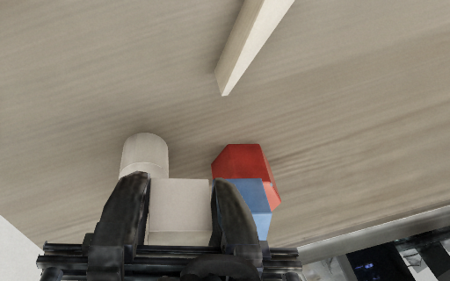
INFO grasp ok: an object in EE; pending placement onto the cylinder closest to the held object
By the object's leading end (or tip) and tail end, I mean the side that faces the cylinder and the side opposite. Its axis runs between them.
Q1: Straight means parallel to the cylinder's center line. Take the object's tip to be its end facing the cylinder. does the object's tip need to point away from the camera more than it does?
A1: yes
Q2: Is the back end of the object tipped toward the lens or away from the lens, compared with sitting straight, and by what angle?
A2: Away from the lens, 9.7°
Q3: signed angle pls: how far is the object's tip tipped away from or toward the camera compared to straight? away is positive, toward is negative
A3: -9.7°
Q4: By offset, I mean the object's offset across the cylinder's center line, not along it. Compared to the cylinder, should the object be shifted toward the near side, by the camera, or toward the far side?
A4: Toward the far side, 3.0 mm.
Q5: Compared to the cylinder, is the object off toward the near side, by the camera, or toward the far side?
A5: Toward the near side, 3.0 mm.
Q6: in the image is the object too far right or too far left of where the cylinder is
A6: too far right
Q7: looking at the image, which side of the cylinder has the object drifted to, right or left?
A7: right
